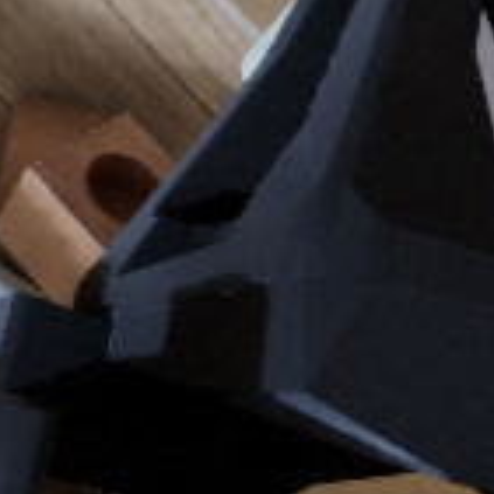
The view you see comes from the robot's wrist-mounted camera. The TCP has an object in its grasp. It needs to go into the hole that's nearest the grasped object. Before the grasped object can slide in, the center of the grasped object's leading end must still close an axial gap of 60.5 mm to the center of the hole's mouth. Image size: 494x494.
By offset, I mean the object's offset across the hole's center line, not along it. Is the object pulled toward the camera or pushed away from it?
pulled

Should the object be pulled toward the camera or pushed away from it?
pushed

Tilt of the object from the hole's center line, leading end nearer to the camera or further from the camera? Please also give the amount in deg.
5° further
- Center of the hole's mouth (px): (126, 189)
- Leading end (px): (277, 84)
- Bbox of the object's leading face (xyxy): [239, 49, 314, 120]
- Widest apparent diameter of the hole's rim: 90 px
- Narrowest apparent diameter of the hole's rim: 62 px
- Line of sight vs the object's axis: 50°
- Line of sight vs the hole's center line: 44°
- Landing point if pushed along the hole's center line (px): (140, 249)
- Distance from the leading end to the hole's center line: 17 mm
